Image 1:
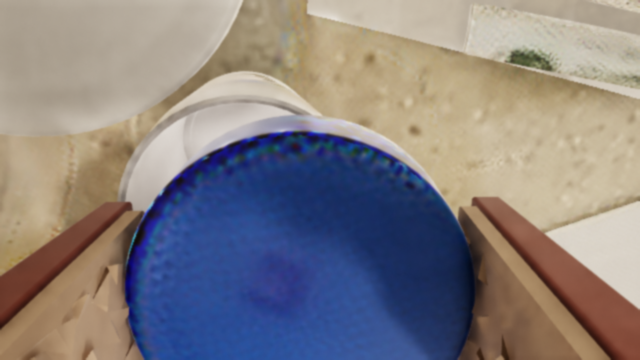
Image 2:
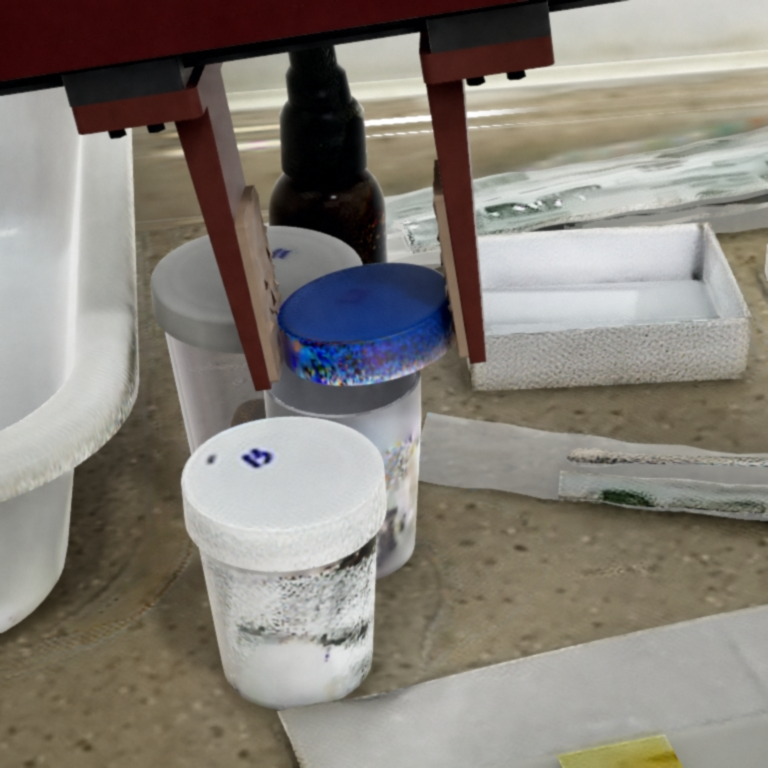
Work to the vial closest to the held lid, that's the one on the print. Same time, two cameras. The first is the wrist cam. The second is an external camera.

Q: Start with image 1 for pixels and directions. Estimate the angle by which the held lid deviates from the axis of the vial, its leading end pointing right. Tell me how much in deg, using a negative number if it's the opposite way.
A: 7

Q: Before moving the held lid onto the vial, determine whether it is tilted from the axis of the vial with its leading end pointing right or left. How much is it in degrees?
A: Right, 7°

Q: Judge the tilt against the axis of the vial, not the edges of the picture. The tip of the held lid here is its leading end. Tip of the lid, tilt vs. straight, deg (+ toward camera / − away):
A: -2°

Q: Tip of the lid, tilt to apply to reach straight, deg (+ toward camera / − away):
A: 2°

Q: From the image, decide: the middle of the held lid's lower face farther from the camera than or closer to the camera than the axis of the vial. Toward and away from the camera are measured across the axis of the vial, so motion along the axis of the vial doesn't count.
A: Farther

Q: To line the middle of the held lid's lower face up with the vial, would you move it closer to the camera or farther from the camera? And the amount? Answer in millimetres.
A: Closer, 3.3 mm
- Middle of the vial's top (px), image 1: (245, 218)
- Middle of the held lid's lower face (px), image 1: (303, 265)
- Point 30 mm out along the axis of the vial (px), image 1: (243, 345)
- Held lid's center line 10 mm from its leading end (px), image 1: (300, 304)
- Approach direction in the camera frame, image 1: [-0.13, -0.32, 0.94]
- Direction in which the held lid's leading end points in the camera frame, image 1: [0.00, -0.29, 0.96]
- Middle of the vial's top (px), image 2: (341, 374)
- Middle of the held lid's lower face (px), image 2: (371, 342)
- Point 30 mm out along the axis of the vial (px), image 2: (335, 258)
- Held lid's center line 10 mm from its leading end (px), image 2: (364, 302)
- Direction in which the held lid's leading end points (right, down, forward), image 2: [0.16, 0.86, 0.47]
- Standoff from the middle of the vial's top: 10.2 mm
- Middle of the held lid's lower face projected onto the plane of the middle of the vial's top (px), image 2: (373, 380)
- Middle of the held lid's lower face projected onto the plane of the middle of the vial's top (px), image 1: (296, 233)

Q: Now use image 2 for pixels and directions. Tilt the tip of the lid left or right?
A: Left

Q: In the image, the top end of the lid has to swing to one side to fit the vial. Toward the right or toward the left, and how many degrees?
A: Toward the right, 7°
